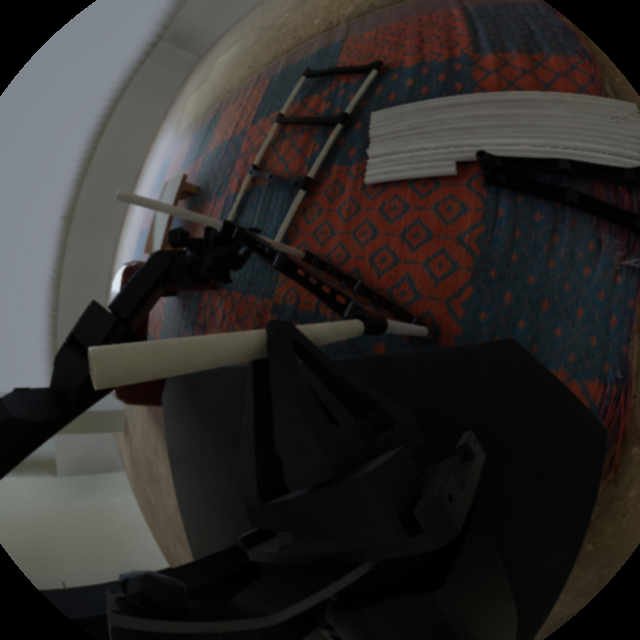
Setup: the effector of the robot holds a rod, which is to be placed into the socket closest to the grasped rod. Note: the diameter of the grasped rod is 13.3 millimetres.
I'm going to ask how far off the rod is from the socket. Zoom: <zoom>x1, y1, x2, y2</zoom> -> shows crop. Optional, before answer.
<zoom>320, 280, 420, 380</zoom>
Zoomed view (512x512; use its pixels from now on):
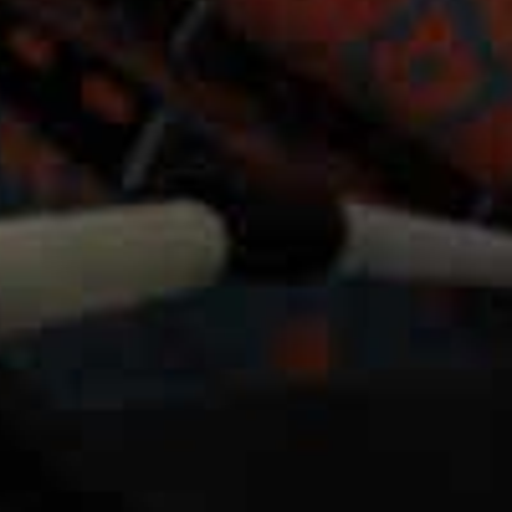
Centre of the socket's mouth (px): [199, 216]
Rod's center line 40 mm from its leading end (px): [49, 269]
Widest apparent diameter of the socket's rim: 87 px
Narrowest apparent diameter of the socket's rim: 73 px
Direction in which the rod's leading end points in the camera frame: [0.55, -0.05, 0.83]
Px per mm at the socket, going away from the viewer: 5.5
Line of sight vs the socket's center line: 31°
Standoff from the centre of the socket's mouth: 6.3 mm
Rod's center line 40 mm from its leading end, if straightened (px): [25, 226]
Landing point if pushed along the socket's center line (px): [208, 248]
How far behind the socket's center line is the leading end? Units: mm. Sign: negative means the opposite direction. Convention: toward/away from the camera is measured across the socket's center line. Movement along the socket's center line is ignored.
-2.4
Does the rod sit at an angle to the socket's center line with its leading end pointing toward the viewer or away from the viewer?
Away
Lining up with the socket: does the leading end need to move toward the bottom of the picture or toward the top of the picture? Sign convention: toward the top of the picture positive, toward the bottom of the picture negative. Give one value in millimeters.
4.6
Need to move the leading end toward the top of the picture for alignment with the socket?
Yes
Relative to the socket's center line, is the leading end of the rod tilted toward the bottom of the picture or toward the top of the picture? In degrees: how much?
Up, 7°
